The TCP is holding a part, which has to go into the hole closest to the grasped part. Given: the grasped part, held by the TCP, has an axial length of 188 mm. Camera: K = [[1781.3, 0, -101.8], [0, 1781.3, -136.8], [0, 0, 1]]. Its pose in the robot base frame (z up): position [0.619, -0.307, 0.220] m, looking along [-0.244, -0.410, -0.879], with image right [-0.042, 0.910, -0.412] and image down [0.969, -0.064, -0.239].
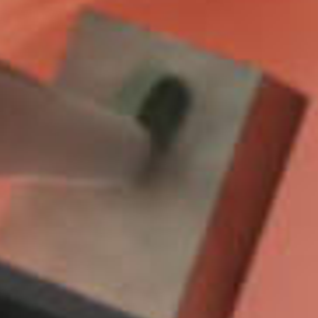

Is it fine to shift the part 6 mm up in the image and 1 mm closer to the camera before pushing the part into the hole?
No. Swing the part's tail end 4° up in the image and 3° farther from the camera, pivoting on its leading end. Then make that move, and push it straight in.

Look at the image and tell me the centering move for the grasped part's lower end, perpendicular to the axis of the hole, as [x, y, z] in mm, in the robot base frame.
[-5.5, 3.1, 0.0]

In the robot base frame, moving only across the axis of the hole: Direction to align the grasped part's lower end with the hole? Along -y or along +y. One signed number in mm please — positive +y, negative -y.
3

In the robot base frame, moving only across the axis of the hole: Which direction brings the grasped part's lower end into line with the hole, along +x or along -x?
-x

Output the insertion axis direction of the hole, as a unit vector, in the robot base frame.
[0.00, 0.00, -1.00]

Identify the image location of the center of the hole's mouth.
[149, 107]

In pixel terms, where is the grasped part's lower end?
[121, 150]

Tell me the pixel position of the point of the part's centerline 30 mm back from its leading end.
[46, 144]

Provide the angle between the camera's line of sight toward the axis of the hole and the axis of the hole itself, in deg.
18°

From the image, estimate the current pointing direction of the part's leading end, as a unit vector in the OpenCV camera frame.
[0.39, 0.17, 0.91]

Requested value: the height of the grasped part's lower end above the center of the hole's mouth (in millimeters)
1 mm

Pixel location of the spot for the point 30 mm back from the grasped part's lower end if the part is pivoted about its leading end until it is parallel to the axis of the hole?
[39, 123]

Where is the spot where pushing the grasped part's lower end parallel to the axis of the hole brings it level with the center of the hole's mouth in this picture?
[124, 151]
